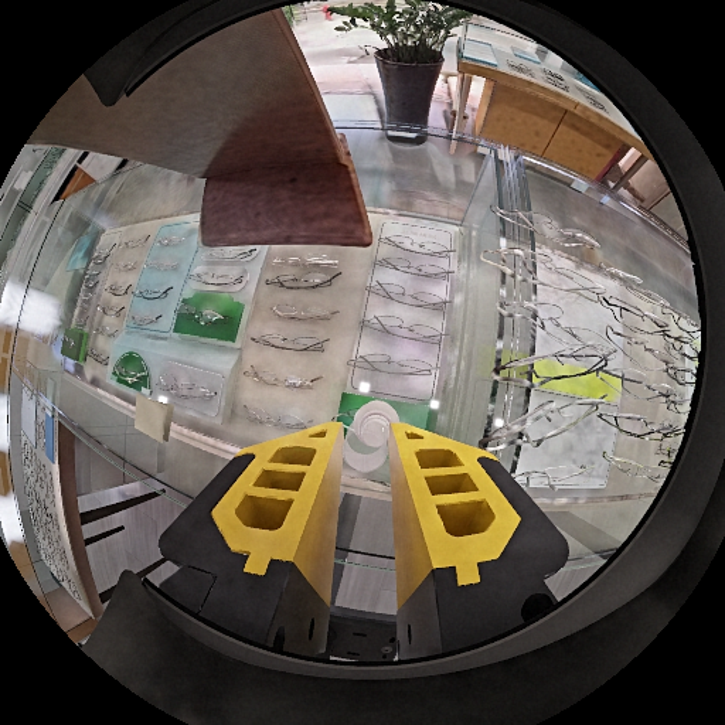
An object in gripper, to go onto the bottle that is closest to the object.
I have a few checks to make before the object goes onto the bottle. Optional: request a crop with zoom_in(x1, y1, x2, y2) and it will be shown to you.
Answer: zoom_in(290, 360, 440, 510)
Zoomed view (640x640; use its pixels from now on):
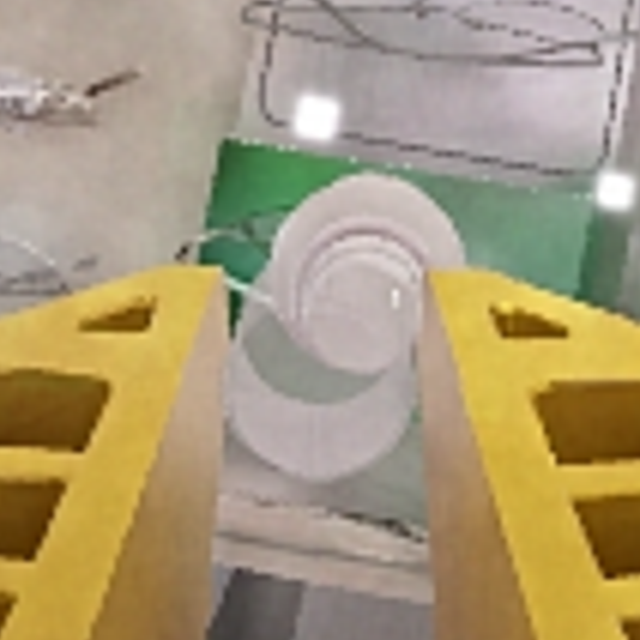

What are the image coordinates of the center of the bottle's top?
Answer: (362, 318)

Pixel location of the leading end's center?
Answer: (320, 327)

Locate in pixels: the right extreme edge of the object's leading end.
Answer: (402, 326)

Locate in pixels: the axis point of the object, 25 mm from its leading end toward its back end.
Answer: (317, 395)

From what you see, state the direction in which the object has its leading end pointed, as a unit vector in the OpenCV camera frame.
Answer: [0.02, 0.04, 1.00]

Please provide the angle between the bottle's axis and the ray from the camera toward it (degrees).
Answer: 7.6°

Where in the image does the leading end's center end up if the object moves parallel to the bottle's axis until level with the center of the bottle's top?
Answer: (325, 317)

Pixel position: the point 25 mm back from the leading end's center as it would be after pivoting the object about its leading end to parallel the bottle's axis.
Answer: (300, 368)

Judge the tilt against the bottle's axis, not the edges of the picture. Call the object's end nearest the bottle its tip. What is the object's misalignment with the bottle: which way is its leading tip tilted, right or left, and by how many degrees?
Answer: Left, 3.2 degrees

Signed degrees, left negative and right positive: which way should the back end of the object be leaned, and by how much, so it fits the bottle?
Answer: -3.2°

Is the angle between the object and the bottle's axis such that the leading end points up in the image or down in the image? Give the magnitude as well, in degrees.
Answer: up, 5.0°

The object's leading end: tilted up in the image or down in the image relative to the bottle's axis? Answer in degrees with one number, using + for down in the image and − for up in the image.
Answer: -5.0
